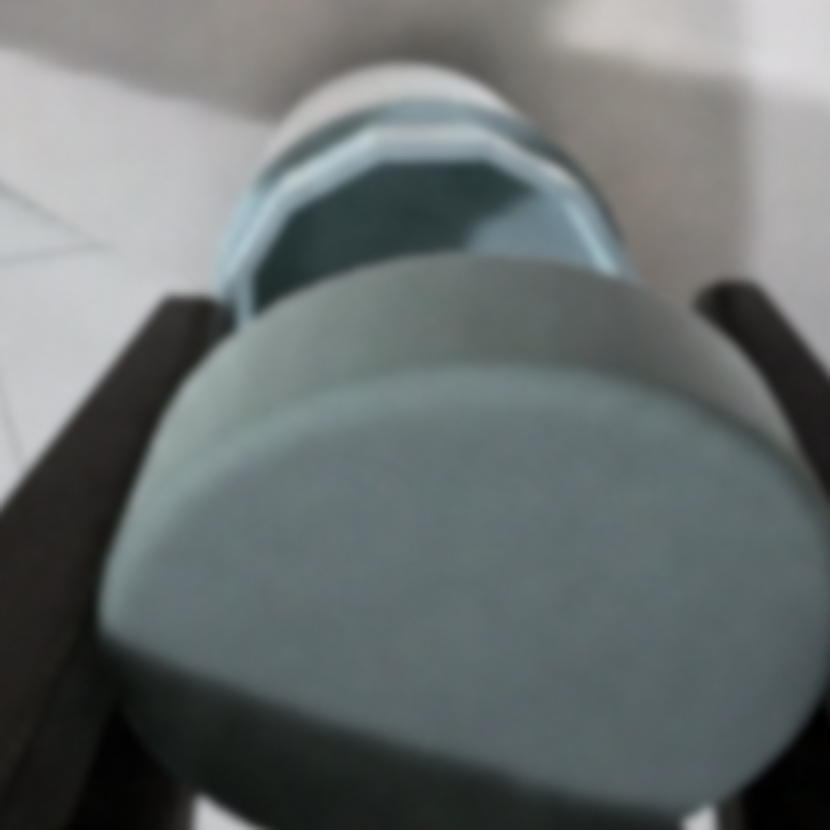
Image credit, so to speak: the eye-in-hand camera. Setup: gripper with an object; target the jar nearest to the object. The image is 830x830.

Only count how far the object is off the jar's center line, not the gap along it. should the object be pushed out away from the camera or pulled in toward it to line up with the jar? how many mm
pulled in toward the camera, 5.6 mm
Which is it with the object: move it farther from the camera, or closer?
Move it closer to the camera, 5.6 mm.
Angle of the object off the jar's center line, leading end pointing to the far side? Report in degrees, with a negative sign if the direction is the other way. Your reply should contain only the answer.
-11
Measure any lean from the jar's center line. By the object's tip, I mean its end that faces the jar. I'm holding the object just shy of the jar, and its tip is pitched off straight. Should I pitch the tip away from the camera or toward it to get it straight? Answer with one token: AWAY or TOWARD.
AWAY
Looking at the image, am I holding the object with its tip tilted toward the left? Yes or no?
No
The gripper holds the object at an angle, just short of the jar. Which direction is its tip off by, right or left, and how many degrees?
Right, 5 degrees
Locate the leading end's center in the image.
(469, 520)
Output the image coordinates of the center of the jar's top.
(432, 344)
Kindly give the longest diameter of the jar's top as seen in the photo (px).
425
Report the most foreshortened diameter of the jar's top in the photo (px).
385
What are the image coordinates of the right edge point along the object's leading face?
(783, 451)
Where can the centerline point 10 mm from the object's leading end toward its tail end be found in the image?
(476, 615)
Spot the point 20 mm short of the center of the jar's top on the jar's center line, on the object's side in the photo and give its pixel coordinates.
(451, 426)
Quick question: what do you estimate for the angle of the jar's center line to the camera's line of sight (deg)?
17
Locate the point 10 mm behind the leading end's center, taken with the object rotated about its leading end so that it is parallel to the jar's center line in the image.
(486, 589)
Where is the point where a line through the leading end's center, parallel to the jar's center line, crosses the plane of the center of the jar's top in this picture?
(442, 403)
